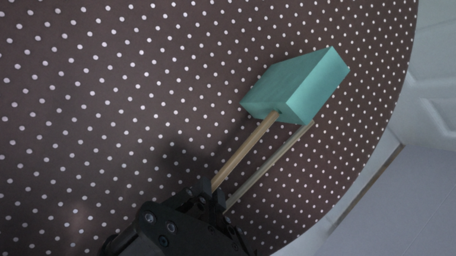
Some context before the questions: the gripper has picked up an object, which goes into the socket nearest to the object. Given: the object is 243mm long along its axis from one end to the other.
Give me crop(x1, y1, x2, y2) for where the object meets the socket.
crop(220, 80, 320, 180)
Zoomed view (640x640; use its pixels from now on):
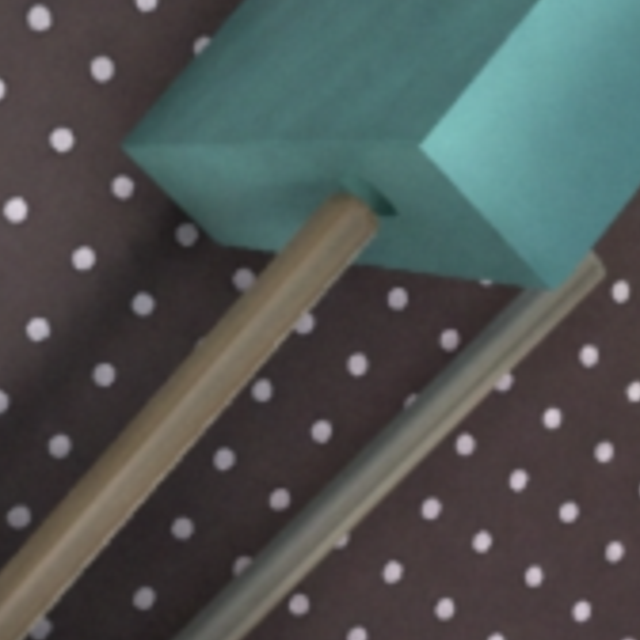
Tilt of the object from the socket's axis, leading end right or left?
Right
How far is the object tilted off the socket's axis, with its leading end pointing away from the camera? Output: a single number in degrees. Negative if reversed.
-4
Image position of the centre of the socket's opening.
(368, 195)
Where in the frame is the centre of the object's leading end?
(361, 204)
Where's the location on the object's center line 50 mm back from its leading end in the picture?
(62, 547)
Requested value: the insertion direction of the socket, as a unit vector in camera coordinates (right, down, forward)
[0.64, -0.76, 0.14]
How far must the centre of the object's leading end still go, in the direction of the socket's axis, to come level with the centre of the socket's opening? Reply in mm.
1.9 mm
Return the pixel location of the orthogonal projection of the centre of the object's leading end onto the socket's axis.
(357, 208)
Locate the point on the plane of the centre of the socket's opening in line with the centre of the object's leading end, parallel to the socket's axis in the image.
(371, 191)
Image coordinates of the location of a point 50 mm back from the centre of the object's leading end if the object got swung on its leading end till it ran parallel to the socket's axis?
(72, 556)
